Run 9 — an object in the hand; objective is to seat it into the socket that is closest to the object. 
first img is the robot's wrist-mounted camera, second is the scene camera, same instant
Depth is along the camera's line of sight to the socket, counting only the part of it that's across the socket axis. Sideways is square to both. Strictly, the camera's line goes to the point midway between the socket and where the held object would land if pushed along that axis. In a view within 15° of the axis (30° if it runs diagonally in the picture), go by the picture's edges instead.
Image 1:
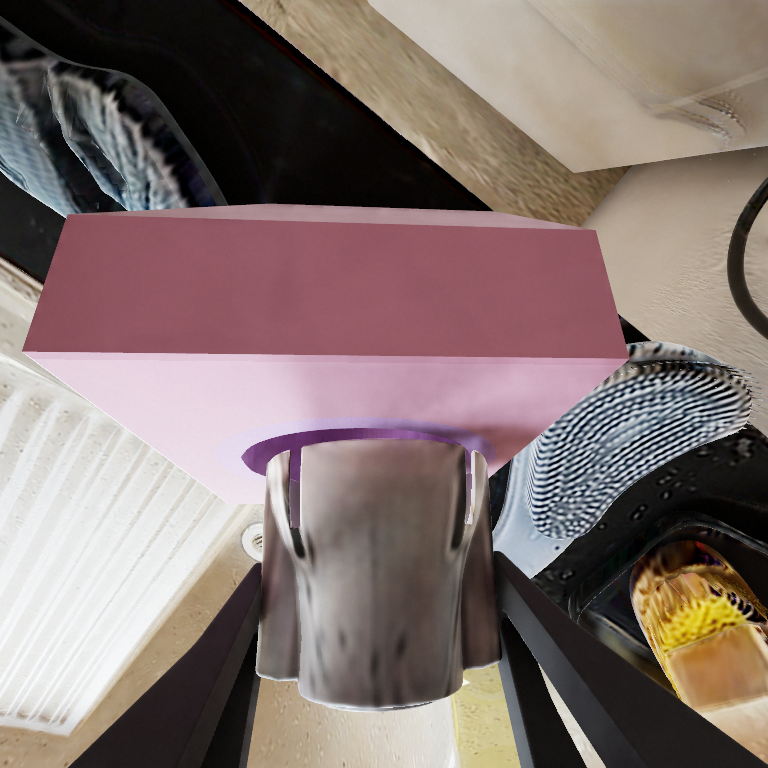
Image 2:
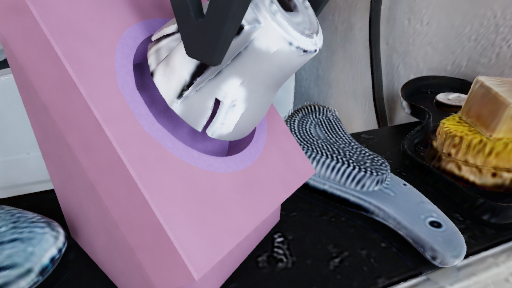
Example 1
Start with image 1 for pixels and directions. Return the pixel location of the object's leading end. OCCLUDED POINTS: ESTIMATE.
(377, 467)

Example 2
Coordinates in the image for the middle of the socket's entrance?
(358, 465)

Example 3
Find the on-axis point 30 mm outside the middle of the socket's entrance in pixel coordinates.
(358, 571)

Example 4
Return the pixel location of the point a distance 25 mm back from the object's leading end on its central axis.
(381, 556)

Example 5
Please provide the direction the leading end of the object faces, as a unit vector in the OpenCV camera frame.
[-0.04, -0.92, 0.39]

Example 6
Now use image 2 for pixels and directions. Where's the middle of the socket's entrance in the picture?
(203, 91)

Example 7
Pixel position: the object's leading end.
(209, 81)

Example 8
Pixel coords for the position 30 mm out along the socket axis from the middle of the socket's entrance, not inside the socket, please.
(241, 53)

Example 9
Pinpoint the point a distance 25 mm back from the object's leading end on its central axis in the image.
(241, 51)

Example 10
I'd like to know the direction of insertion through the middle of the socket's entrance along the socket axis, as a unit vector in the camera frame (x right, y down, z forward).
[-0.64, 0.43, 0.64]

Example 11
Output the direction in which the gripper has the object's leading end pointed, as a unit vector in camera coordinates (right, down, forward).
[-0.66, 0.42, 0.62]

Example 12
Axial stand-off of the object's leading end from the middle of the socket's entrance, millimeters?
2 mm

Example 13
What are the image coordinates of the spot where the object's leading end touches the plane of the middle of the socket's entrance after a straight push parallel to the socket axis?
(207, 83)

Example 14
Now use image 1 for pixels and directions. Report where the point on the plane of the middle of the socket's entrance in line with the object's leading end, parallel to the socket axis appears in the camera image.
(377, 462)

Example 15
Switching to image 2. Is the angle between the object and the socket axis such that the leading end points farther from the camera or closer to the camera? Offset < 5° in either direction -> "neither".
neither

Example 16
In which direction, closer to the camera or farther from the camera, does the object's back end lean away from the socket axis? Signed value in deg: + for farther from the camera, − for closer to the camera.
1

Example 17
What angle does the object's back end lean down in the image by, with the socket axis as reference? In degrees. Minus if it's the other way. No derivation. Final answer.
1

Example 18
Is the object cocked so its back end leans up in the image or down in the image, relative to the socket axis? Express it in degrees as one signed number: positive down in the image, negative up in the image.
1

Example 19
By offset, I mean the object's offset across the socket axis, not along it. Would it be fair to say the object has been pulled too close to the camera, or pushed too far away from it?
pushed

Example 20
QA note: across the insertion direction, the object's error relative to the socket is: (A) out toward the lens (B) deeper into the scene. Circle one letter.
B

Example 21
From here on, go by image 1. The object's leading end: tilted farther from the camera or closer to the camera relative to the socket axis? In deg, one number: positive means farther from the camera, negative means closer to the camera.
-1

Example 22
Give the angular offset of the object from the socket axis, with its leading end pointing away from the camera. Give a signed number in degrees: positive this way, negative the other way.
-1

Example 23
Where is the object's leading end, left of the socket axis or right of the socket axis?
right

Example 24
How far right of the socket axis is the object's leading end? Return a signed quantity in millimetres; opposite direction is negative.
6
